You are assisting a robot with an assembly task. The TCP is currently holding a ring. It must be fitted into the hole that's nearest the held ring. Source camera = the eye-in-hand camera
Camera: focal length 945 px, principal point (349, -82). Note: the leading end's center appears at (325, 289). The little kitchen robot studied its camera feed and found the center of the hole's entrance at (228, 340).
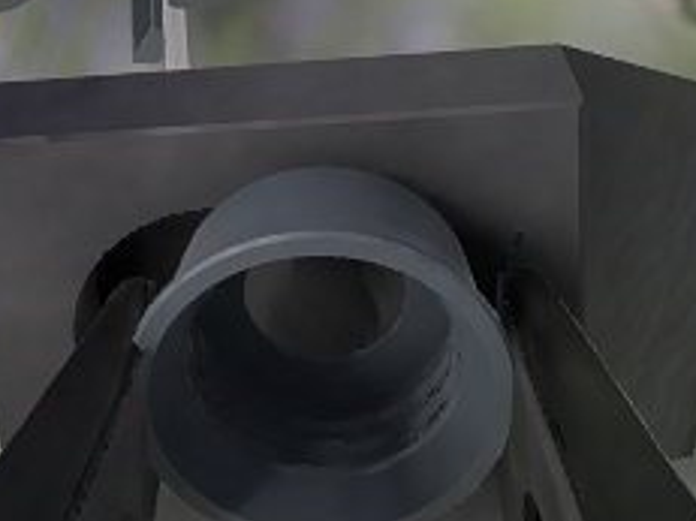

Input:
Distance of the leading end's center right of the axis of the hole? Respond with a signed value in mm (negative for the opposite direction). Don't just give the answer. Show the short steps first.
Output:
Leading end at (325, 289), hole at (228, 340)
Gap along the axis ≈ 1.3 mm
Pushed straight in, it lands at (325, 281)
Its miss has a component of 89.6 px right
Scale that way ≈ 9.16 px/mm
Offset = 89.6 / 9.16 = 9.8 mm
=> 9.8
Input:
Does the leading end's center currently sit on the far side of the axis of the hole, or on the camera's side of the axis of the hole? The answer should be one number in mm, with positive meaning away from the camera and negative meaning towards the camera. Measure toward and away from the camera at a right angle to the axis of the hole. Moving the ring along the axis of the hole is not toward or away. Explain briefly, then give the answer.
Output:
Leading end at (325, 289), hole at (228, 340)
Gap along the axis ≈ 1.3 mm
Pushed straight in, it lands at (325, 281)
Its miss has a component of 70.2 px towards the camera
Scale that way ≈ 7.53 px/mm
Offset = 70.2 / 7.53 = 9.3 mm
=> -9.3
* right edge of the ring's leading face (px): (468, 303)
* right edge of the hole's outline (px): (381, 357)
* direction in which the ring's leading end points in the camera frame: [0.00, -0.30, 0.95]
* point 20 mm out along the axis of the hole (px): (198, 502)
